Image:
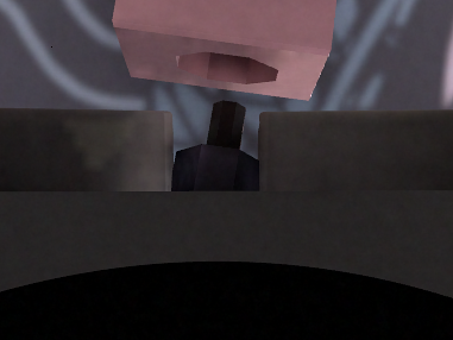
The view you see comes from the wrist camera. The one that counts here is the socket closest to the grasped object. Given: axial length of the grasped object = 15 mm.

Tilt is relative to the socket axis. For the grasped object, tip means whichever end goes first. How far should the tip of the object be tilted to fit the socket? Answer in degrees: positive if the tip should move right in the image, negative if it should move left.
-2°
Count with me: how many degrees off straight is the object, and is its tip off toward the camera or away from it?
14 degrees, away from the camera.
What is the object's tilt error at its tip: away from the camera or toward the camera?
The tip is off by 14° away from the camera.
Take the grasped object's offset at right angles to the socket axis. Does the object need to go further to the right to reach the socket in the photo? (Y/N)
N
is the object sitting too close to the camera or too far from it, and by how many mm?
too far from the camera, 5.9 mm
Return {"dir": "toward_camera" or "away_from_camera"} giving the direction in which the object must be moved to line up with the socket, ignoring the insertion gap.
{"dir": "toward_camera"}
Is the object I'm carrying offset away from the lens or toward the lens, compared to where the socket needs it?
It's offset away from the lens.
